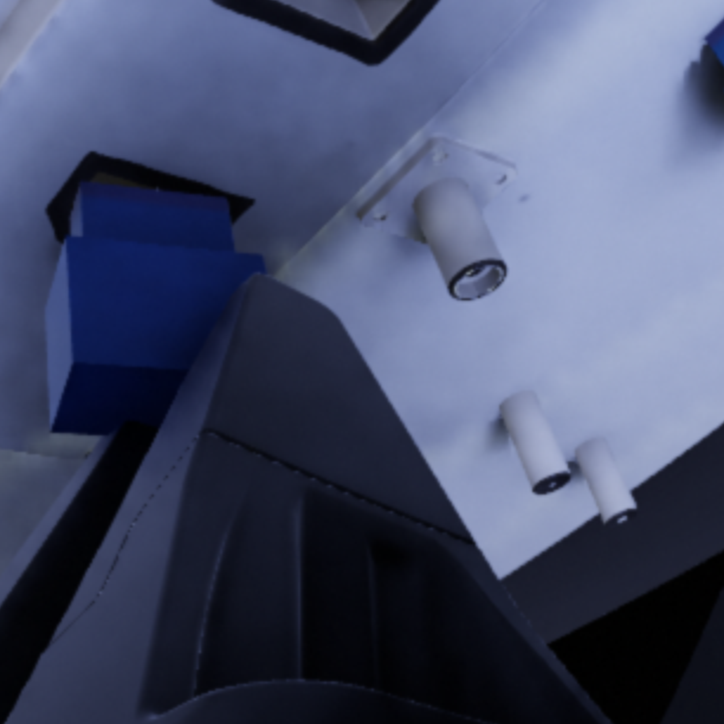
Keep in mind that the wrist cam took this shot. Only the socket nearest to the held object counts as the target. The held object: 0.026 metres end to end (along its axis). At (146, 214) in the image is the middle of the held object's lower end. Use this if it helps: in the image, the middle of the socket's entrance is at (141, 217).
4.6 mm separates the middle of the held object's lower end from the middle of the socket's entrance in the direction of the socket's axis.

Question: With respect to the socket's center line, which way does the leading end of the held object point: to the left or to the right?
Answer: Right

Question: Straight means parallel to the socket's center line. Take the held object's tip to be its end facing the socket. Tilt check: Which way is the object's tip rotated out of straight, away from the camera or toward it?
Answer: The tip is rotated 4.3° away from the camera.

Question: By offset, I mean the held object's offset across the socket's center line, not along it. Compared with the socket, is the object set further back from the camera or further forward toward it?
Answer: Further forward

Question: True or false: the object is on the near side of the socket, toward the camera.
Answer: True
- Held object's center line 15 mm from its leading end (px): (157, 318)
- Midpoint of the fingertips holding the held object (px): (240, 328)
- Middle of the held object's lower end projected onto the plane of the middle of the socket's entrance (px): (138, 183)
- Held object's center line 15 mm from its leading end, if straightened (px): (173, 321)
